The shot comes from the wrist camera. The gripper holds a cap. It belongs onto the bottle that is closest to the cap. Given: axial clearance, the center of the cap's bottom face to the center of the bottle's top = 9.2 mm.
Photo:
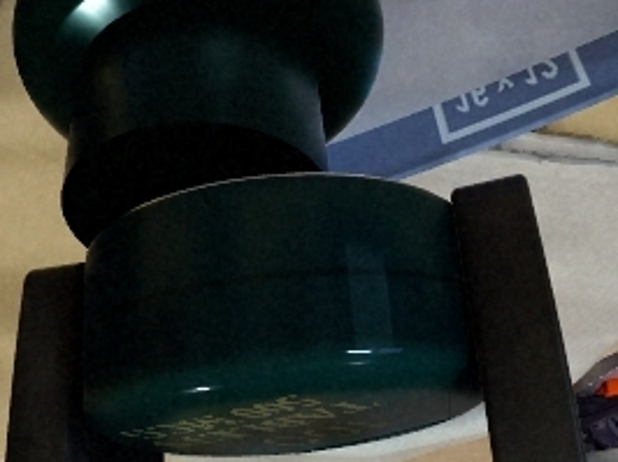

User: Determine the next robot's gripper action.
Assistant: Tilt the cap's back end 11 degrees closer to the camera, pivoting on its leading end. Move the cap 8.6 mm left and 4.2 mm farther from the camera. Then push it straight on.
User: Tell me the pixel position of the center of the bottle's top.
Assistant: [196, 212]
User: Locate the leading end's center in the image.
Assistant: [278, 257]
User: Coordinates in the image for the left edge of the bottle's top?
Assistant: [61, 214]
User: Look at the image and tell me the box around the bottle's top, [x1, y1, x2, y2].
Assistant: [60, 121, 331, 282]
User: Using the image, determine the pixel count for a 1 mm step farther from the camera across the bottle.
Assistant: 5.1
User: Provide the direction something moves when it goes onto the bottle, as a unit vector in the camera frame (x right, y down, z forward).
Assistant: [-0.09, -0.68, 0.73]
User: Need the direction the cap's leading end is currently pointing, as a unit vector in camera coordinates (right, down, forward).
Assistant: [-0.11, -0.81, 0.58]
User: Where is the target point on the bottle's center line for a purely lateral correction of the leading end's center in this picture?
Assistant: [197, 281]
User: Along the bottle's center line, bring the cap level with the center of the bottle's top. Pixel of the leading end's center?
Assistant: [273, 187]
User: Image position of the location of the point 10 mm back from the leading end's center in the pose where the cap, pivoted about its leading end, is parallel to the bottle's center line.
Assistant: [285, 343]
